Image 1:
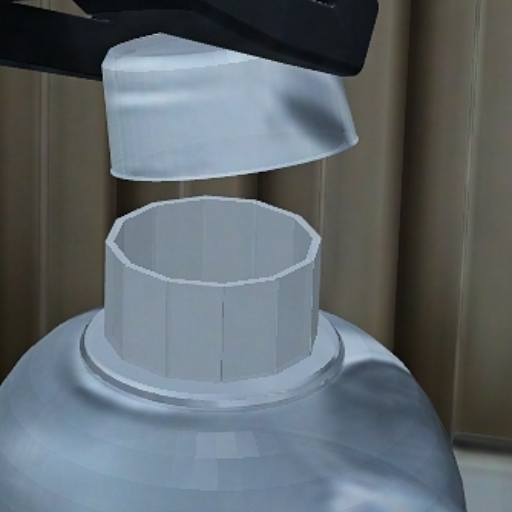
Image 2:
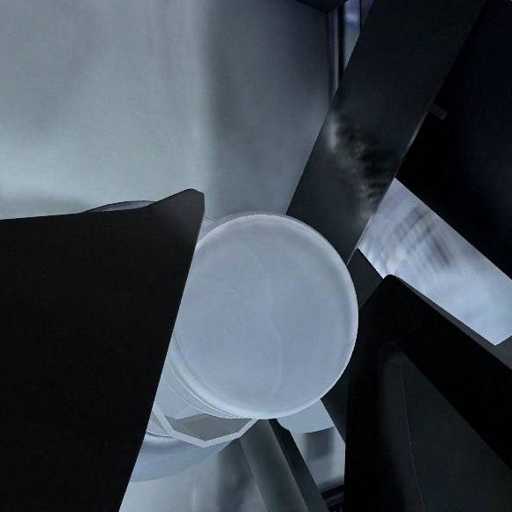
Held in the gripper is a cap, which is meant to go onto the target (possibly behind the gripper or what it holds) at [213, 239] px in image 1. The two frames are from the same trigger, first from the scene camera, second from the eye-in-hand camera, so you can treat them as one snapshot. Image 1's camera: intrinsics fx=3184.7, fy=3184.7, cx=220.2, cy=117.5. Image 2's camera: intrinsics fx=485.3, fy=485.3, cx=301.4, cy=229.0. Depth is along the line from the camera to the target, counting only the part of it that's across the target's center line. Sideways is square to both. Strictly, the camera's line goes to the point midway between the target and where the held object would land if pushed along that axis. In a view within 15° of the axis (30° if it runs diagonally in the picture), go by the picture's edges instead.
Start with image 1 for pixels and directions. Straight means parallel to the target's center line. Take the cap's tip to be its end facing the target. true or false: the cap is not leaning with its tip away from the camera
true

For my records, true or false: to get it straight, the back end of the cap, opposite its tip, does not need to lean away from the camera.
True

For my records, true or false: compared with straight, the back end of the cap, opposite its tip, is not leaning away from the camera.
False

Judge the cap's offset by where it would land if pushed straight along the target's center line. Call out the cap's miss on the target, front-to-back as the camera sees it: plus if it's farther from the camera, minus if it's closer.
+13 mm

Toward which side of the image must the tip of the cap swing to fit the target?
Left

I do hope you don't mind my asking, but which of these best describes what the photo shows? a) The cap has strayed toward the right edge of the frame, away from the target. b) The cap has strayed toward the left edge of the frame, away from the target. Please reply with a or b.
a

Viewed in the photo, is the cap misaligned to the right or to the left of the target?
Right

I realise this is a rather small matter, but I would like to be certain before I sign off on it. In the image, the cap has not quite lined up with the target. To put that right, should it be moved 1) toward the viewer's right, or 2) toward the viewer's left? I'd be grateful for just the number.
2
